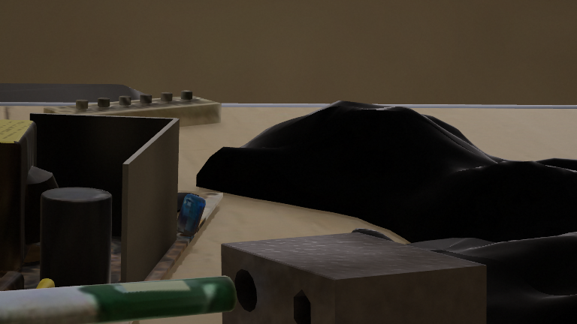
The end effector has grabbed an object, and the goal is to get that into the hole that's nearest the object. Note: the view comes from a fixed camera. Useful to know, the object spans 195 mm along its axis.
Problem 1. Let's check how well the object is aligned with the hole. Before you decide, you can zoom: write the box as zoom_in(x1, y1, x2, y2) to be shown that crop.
zoom_in(60, 54, 330, 324)
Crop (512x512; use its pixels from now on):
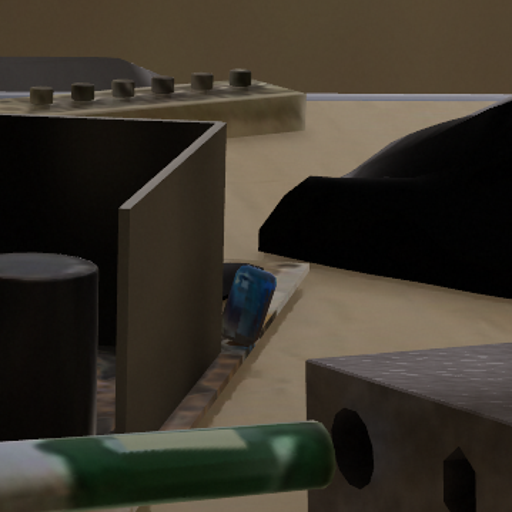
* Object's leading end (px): [319, 454]
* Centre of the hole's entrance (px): [352, 448]
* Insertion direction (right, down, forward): [0.90, -0.05, 0.44]
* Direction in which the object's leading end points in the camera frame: [0.88, -0.04, 0.47]
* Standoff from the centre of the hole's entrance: 5.9 mm
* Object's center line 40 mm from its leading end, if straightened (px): [39, 481]
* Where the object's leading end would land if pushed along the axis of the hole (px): [359, 450]
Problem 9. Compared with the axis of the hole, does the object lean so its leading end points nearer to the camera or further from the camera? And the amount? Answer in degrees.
Further, 2°
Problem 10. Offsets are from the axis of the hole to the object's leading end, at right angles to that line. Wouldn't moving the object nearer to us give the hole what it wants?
No
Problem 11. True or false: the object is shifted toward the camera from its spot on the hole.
True
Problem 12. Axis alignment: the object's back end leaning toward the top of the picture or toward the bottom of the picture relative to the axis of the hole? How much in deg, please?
Up, 1°
